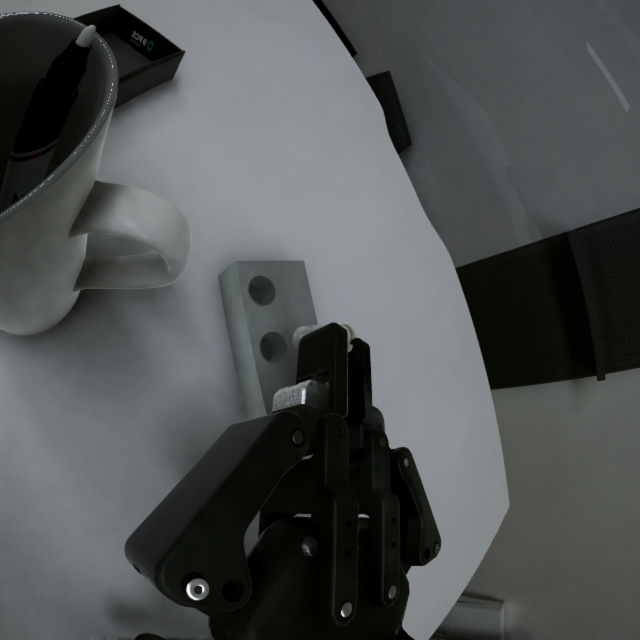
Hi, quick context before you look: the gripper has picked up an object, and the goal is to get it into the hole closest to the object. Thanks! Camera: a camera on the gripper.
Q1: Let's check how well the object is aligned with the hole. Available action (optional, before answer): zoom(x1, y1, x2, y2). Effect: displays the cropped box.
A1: zoom(230, 300, 350, 420)
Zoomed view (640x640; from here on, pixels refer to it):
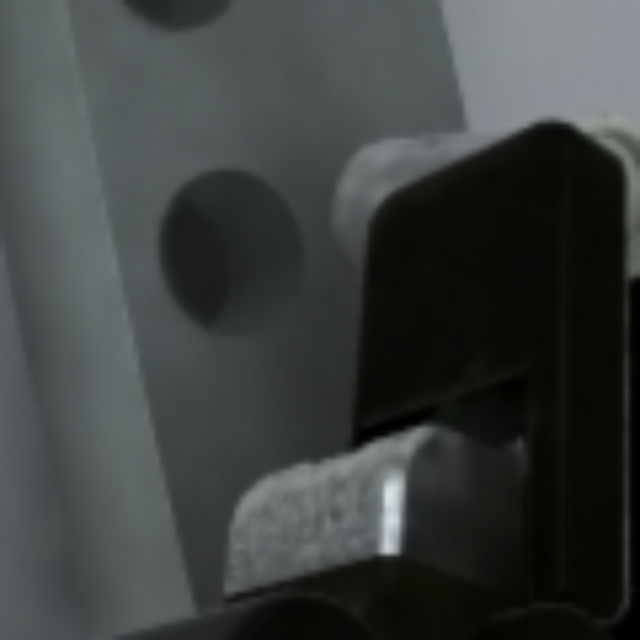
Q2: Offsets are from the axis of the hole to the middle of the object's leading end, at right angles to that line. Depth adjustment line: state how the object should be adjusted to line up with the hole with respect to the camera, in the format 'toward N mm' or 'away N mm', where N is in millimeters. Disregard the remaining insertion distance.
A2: away 5 mm
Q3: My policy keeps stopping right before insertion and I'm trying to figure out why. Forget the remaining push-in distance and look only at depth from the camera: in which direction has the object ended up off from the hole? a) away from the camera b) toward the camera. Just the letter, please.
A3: b
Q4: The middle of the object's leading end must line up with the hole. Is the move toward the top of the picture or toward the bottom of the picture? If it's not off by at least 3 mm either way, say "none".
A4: none
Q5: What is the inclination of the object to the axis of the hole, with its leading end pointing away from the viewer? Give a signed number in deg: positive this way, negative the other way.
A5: -3
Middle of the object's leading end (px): (392, 219)
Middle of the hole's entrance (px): (233, 252)
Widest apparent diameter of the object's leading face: 158 px
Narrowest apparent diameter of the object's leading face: 121 px
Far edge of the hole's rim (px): (301, 235)
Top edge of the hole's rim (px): (212, 170)
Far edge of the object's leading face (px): (450, 204)
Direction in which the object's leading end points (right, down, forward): [-0.68, 0.11, 0.73]
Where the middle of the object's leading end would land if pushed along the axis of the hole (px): (199, 267)
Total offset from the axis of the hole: 5 mm
